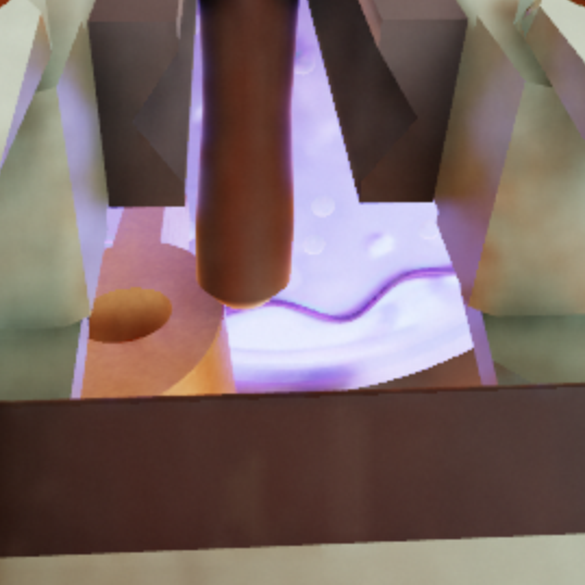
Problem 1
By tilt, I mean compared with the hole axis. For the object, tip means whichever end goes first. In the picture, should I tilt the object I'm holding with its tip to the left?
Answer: No
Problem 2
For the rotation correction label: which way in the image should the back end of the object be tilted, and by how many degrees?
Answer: Left, 5°
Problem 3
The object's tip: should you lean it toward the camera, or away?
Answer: toward
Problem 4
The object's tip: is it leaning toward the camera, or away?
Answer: away
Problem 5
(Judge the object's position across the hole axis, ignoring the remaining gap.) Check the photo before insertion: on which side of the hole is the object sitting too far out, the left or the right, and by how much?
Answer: The right, 24.6 mm
